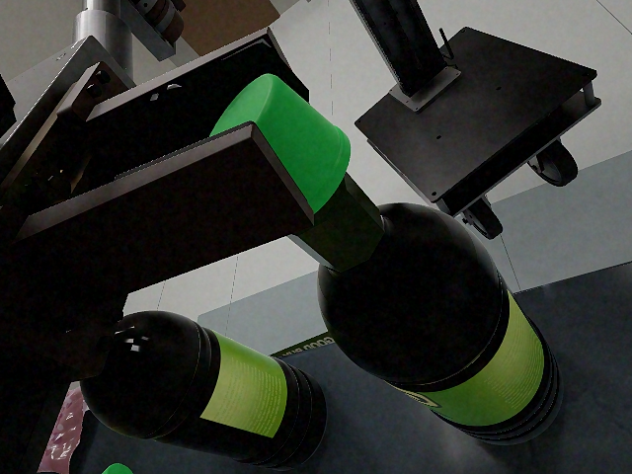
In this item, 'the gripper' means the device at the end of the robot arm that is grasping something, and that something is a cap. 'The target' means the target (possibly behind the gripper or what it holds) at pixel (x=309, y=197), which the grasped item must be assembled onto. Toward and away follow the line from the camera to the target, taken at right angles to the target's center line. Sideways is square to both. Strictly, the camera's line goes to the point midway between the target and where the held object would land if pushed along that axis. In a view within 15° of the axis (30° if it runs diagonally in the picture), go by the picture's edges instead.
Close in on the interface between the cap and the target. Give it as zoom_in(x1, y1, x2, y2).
zoom_in(180, 120, 410, 350)
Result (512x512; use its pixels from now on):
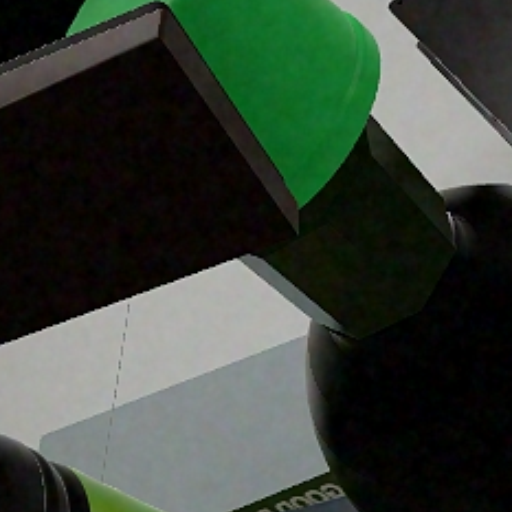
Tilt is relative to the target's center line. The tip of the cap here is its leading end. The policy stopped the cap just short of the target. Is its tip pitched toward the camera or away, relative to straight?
Its tip is pitched toward the camera.
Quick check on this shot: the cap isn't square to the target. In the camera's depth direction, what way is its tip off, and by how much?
Toward the camera, 5.1°
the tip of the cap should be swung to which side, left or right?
left
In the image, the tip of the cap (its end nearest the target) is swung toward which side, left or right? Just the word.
right
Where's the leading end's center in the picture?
x=287, y=128
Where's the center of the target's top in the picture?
x=288, y=172
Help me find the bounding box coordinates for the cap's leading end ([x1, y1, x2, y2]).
[205, 24, 382, 237]
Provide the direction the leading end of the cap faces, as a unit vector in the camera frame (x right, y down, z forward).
[0.69, 0.46, 0.56]
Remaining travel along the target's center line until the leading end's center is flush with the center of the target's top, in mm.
4.1 mm
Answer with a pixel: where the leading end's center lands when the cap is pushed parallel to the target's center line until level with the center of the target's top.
x=306, y=147
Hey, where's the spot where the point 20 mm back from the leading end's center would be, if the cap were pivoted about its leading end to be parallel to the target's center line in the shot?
x=179, y=15
